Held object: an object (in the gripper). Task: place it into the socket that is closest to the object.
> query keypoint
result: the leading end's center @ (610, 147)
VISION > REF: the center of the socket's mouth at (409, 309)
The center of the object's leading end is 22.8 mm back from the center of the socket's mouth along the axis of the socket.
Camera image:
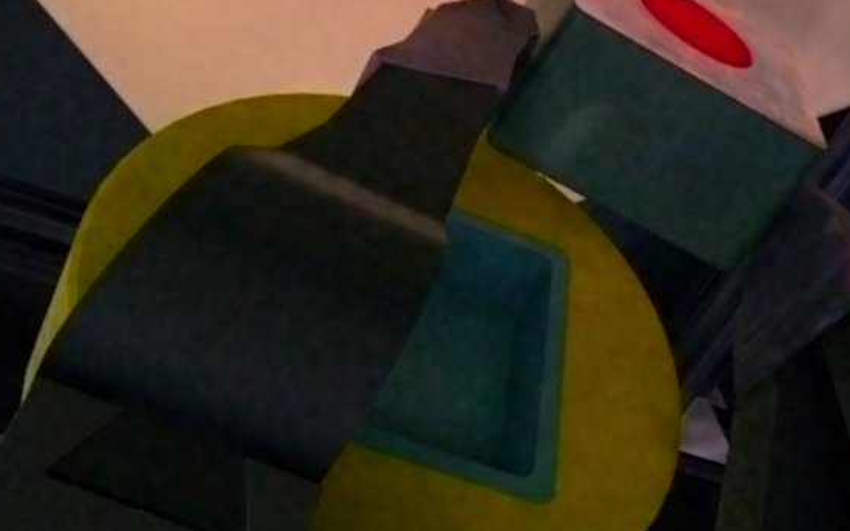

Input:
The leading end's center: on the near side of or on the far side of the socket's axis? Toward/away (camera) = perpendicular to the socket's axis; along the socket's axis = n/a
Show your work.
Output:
Leading end at (610, 147), socket at (409, 309)
Gap along the axis ≈ 22.8 mm
Pushed straight in, it lands at (538, 254)
Its miss has a component of 115.4 px to the far side
Scale that way ≈ 4.94 px/mm
Offset = 115.4 / 4.94 = 23.4 mm
Answer: Far side

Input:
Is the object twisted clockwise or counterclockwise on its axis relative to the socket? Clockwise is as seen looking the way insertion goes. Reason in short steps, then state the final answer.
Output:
Across its leading end, its midline runs from (494, 83) to (720, 207)
Matched to the socket, that would run from (493, 87) to (719, 202)
So it's rolled about 4° clockwise
Answer: Clockwise

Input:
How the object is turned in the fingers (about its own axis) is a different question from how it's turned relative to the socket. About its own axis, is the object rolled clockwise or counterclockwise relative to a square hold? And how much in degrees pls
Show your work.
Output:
Across its leading end, its midline runs from (494, 83) to (720, 207)
Square in the fingers, that would run from (493, 85) to (719, 205)
So it's rolled about 2° clockwise
Answer: Clockwise, 2 degrees

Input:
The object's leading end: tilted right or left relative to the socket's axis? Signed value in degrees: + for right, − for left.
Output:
-2

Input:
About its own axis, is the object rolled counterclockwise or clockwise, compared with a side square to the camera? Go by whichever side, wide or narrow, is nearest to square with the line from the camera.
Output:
Counterclockwise

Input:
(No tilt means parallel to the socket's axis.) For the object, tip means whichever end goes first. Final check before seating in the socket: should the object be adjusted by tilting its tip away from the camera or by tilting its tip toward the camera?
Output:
It should be adjusted by tilting its tip 11° away from the camera.

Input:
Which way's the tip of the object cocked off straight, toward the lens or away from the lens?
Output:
Toward
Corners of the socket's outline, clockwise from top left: (301, 160), (553, 258), (533, 481), (220, 377)
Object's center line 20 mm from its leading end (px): (689, 32)
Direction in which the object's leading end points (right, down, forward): [-0.54, 0.78, 0.32]
